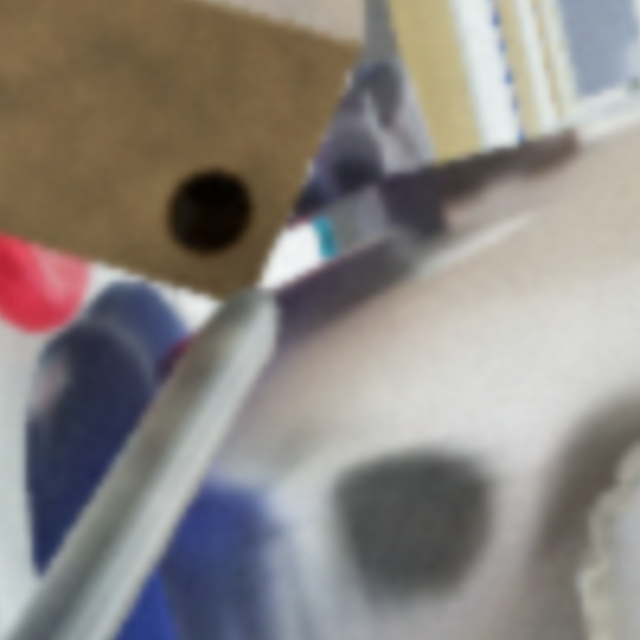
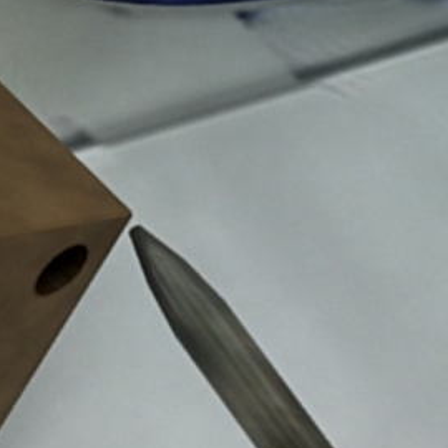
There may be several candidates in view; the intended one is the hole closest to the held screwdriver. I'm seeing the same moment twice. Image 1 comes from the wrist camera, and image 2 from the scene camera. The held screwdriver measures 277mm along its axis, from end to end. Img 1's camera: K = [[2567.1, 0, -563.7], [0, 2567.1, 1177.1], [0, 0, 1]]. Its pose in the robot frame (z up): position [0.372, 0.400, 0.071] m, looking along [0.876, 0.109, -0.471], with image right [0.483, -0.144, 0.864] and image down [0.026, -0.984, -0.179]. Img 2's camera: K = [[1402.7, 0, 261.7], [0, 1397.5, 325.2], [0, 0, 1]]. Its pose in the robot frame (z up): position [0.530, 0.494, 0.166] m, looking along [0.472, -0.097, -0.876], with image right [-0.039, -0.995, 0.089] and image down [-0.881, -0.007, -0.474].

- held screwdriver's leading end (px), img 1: (262, 295)
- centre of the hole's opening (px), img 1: (209, 213)
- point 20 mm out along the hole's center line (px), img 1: (197, 296)
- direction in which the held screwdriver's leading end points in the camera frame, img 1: [0.42, -0.54, 0.73]
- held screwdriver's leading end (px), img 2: (133, 227)
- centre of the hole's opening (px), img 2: (61, 270)
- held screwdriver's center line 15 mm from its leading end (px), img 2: (213, 340)
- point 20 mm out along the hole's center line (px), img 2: (189, 400)
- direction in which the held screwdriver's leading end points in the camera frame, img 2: [-0.57, -0.79, 0.23]
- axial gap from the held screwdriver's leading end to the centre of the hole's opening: 2 mm
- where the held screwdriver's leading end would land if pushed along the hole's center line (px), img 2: (120, 215)
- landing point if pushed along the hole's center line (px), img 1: (262, 287)
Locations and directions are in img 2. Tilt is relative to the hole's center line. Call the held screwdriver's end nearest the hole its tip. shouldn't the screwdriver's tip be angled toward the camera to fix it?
no
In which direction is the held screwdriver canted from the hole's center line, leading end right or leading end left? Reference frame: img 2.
right
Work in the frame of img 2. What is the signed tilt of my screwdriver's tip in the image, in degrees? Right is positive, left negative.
9°
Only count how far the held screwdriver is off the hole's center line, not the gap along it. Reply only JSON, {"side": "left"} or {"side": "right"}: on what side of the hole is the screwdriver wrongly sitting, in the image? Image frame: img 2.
{"side": "right"}
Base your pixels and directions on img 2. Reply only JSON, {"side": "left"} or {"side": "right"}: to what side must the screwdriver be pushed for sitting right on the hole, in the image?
{"side": "left"}
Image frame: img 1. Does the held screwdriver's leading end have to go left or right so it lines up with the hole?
left
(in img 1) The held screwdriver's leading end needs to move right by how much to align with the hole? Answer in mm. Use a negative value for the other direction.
-5
